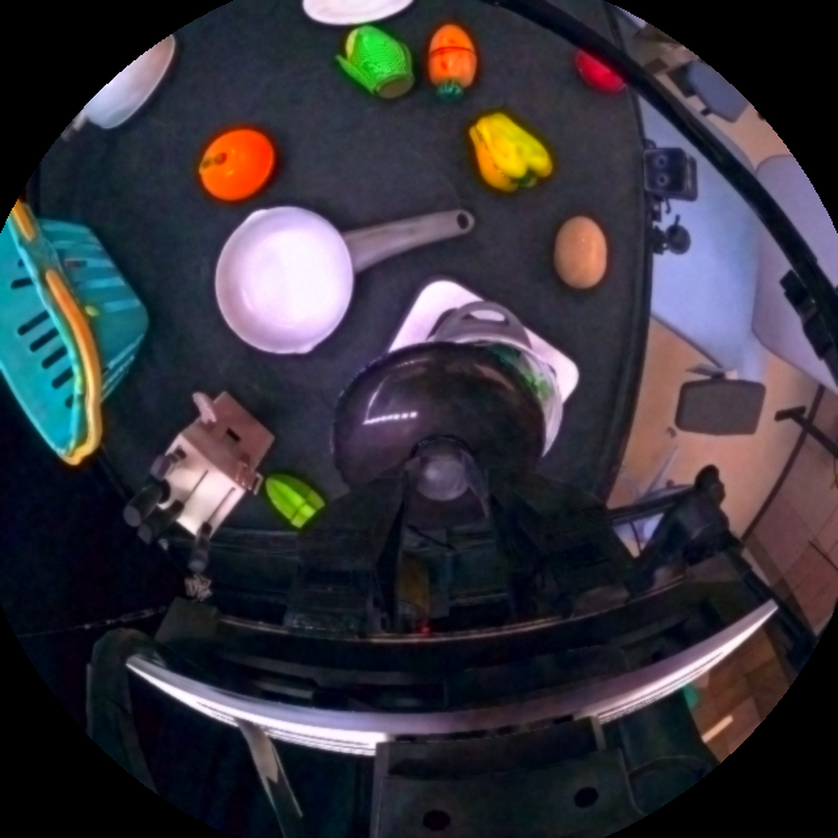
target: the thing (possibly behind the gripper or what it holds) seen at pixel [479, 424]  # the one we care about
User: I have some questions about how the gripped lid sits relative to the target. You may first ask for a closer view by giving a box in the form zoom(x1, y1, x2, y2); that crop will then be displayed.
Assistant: zoom(180, 220, 580, 620)
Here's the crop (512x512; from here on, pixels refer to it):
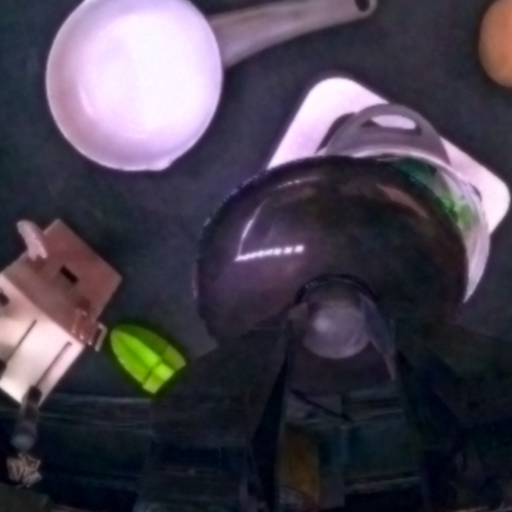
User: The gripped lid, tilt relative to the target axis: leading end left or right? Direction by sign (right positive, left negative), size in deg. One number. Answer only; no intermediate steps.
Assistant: +0.7
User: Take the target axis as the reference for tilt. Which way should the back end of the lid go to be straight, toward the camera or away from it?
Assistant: Away from the camera, by 2.0°.
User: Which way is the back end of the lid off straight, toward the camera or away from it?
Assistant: Toward the camera, by 2.0°.
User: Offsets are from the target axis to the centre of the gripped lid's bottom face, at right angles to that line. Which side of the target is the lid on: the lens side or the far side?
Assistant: the lens side
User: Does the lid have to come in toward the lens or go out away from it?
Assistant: out
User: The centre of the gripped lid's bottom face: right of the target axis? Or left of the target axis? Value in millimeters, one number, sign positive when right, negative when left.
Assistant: -25.8
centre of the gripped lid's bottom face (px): (331, 291)
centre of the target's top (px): (383, 261)
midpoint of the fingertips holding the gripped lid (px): (335, 310)
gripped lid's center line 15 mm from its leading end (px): (333, 313)
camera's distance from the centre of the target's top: 20.4 cm
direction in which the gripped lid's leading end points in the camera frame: [0.01, -0.48, 0.88]
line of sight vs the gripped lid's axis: 34.4°
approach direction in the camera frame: [-0.01, -0.51, 0.86]
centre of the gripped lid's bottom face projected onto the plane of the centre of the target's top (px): (326, 248)
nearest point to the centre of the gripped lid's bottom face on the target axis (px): (397, 305)
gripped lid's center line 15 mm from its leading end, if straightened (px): (333, 314)
